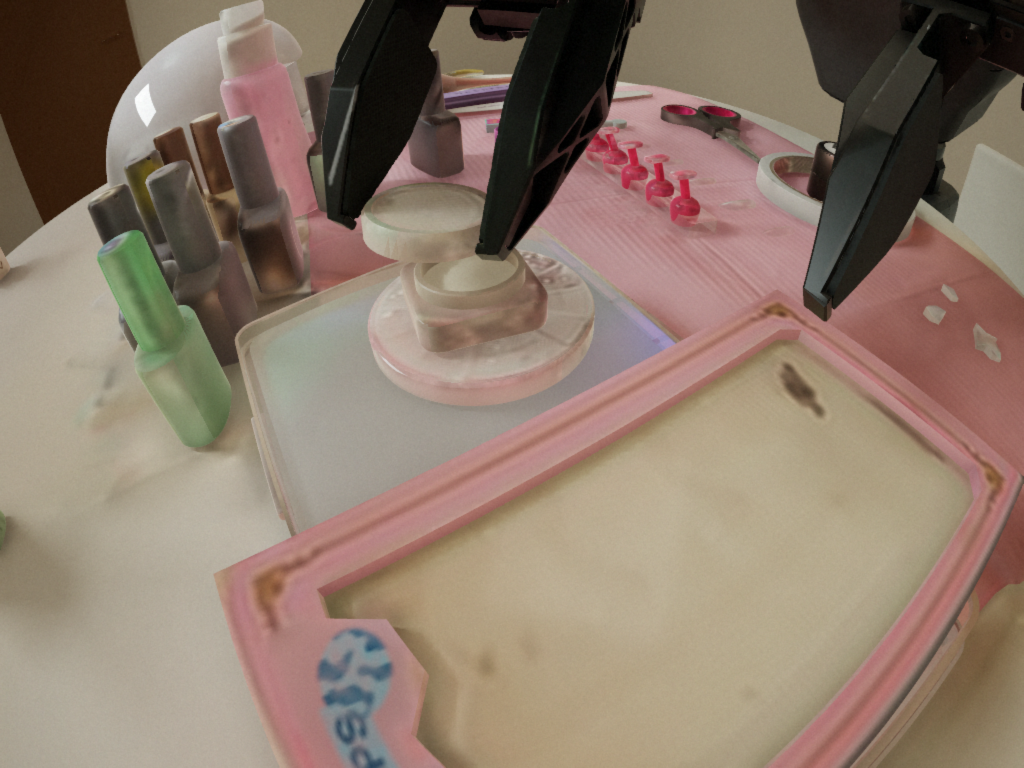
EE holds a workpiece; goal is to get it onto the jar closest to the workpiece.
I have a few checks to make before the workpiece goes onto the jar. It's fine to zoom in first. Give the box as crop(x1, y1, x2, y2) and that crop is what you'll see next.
crop(220, 100, 560, 440)
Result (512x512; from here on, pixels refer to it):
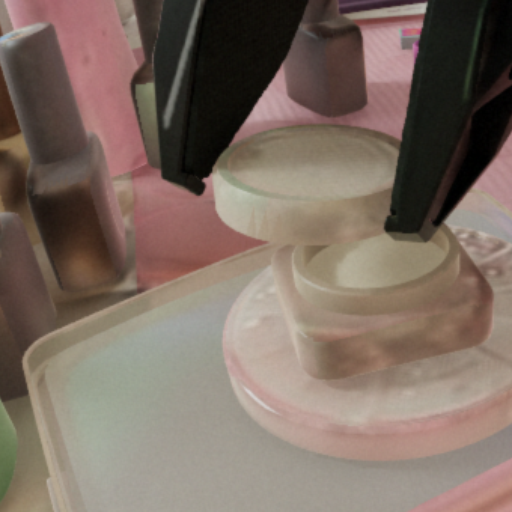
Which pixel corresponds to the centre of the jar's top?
x=374, y=248
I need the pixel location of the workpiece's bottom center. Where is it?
x=317, y=197
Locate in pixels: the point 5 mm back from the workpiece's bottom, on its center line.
x=316, y=167
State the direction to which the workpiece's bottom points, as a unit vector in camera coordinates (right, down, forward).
[-0.07, 0.73, 0.68]
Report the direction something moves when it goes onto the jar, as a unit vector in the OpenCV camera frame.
[0.05, 0.72, 0.70]
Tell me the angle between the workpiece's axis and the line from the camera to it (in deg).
63.3
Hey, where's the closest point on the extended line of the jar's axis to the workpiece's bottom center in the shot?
x=368, y=199
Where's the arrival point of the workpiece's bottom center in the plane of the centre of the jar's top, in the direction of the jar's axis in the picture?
x=324, y=245
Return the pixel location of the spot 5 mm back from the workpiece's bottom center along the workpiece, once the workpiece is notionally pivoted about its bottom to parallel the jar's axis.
x=313, y=168
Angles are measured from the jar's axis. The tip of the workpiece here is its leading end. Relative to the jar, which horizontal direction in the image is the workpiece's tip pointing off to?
Left
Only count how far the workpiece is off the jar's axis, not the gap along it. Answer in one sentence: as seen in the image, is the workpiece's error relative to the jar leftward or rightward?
Its error is leftward.
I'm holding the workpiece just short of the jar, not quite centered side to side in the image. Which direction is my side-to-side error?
Leftward.
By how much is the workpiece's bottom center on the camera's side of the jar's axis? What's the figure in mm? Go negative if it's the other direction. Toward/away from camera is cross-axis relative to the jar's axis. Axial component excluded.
-3.1
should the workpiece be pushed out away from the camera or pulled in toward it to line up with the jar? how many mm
pulled in toward the camera, 3.1 mm
